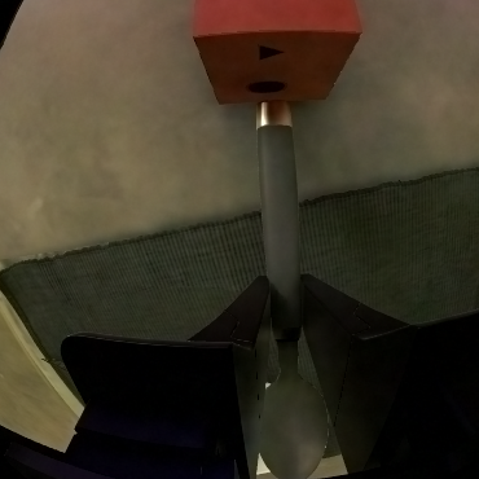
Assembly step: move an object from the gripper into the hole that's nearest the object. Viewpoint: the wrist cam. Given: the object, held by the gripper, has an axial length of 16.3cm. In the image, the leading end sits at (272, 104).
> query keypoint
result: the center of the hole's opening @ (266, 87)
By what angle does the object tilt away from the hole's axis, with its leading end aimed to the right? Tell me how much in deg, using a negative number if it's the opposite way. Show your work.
Leading end at (272, 104)
50 mm back along its center line: (280, 220)
If it were straight, that would be at (280, 221)
The difference has a component of 0.1 px to the left
At about 2.54 px/mm, that's 0.1 / 2.54 = 0.0 mm
Its back end leans asin(0.0 / 50) = 0° that way
Answer: 0
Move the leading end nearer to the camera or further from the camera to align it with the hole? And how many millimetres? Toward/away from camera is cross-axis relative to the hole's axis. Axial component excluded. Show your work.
Leading end at (272, 104), hole at (266, 87)
Gap along the axis ≈ 10.1 mm
Pushed straight in, it lands at (271, 83)
Its miss has a component of 3.8 px nearer to the camera
Scale that way ≈ 0.93 px/mm
Offset = 3.8 / 0.93 = 4.1 mm
Answer: further, 4.1 mm
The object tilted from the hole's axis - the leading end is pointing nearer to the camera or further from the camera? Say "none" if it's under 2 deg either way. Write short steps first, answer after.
If it were straight, the object would be seen about 68° from end-on
It's seen about 60° from end-on
Its back end leans 68 - 60 = 8° nearer to the camera, so its leading end points further from the camera
Answer: further
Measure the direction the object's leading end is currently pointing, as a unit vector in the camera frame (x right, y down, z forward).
[-0.05, -0.98, 0.20]
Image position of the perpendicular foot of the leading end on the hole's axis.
(267, 107)
